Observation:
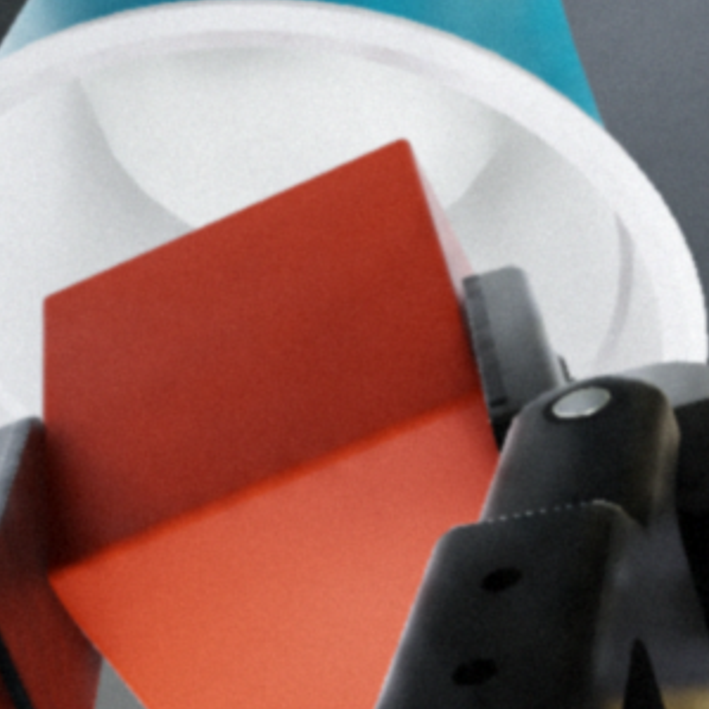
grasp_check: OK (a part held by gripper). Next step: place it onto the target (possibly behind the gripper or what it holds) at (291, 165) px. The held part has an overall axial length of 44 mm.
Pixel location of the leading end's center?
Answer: [303, 355]
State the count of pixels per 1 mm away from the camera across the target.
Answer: 5.9
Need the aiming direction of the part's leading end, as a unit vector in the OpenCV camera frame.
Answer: [-0.13, -0.60, 0.79]
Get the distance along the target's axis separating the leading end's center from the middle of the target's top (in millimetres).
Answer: 42.9 mm
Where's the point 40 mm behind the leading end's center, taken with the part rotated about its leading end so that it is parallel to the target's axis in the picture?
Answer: [281, 634]
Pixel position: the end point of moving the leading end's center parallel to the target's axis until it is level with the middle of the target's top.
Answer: [320, 134]
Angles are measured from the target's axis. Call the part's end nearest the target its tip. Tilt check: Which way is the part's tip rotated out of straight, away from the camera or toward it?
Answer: The tip is rotated 5.9° away from the camera.
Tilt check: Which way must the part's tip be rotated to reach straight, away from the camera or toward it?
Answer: The tip must be rotated 5.9° toward the camera.
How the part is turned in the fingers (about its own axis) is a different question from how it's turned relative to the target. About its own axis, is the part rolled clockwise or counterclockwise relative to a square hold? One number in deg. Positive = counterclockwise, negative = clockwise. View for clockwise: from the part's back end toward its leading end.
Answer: +7.1
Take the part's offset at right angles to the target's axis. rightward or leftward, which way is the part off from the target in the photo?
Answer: rightward
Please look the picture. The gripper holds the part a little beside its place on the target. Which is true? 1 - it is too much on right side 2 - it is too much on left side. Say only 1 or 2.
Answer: 1
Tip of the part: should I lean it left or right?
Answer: Right.
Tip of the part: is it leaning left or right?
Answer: Left.
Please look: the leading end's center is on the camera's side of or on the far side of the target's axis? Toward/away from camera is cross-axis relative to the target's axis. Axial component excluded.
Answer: camera's side
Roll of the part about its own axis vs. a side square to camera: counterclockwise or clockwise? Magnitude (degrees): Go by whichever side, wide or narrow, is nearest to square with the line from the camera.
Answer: counterclockwise, 16.2°
